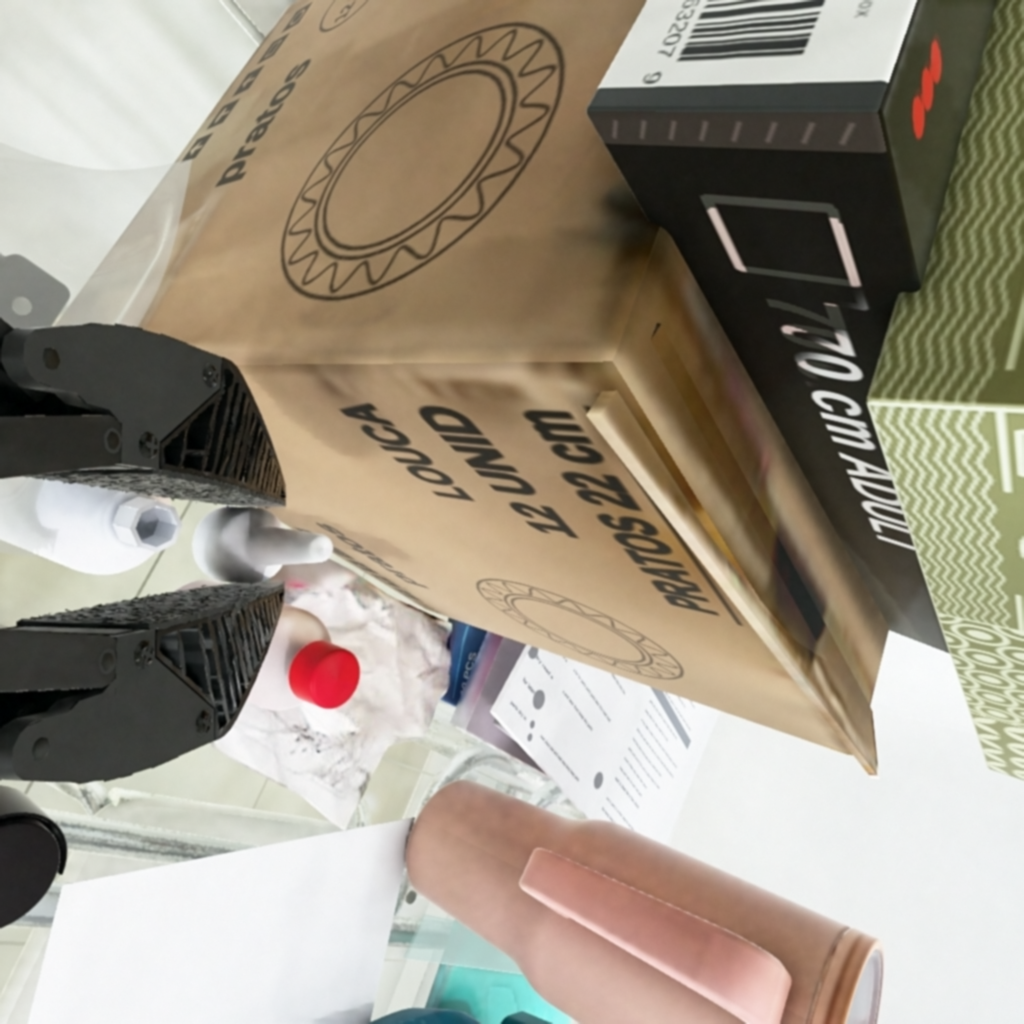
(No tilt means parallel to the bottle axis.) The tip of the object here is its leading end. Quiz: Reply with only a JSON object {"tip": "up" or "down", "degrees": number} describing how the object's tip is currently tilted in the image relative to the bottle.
{"tip": "down", "degrees": 6.3}
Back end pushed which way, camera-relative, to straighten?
Away from the camera.
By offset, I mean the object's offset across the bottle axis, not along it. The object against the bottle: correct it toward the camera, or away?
toward the camera
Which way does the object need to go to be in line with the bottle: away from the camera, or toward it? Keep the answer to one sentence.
It needs to go toward the camera.
